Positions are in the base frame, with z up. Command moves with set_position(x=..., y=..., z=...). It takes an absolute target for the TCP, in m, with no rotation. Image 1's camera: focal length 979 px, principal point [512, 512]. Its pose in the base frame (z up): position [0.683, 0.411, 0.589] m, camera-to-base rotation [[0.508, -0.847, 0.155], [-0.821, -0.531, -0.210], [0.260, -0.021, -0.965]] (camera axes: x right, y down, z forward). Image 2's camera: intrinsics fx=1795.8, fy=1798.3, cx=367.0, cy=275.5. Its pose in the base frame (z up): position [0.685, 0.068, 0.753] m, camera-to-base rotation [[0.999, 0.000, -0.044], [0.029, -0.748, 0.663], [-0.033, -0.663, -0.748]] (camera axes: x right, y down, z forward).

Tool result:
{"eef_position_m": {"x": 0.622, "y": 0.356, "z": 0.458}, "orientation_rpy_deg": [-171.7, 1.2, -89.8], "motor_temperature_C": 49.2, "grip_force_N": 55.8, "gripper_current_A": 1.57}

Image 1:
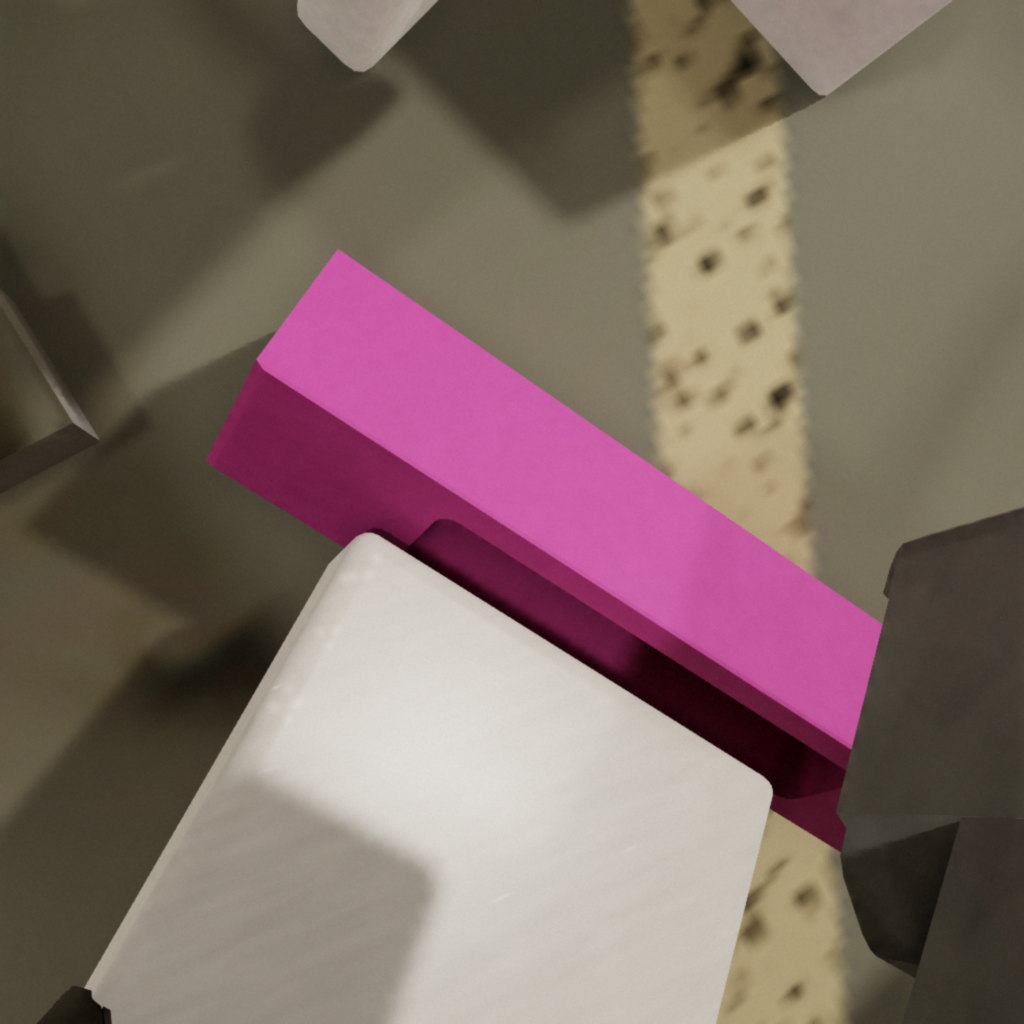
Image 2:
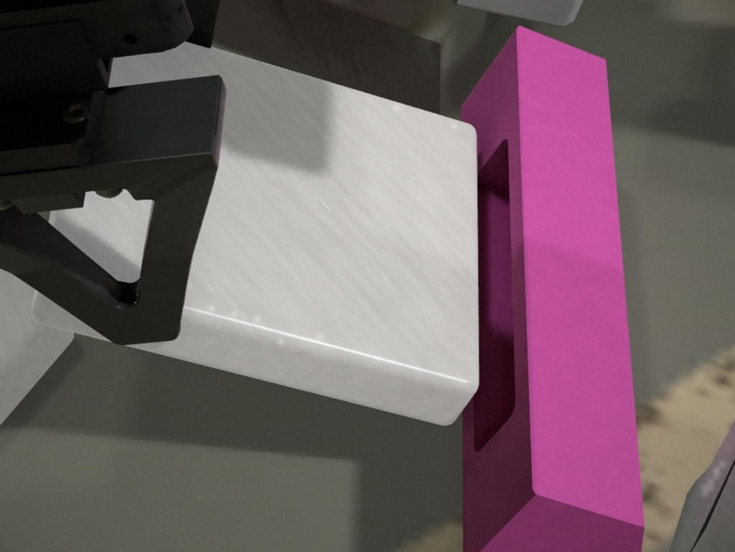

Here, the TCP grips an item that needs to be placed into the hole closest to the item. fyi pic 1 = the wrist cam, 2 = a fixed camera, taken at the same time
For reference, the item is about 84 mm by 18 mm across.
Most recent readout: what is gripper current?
1.57 A
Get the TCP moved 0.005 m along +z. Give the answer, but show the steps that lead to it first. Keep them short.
Now at {"x": 0.622, "y": 0.356, "z": 0.458}
Move by {"x": 0.000, "y": 0.000, "z": 0.005}
x: 0.622 + 0.000 = 0.622
y: 0.356 + 0.000 = 0.356
z: 0.458 + 0.005 = 0.463
Answer: set_position(x=0.622, y=0.356, z=0.463)
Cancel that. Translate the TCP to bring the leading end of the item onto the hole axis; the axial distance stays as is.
set_position(x=0.625, y=0.347, z=0.464)
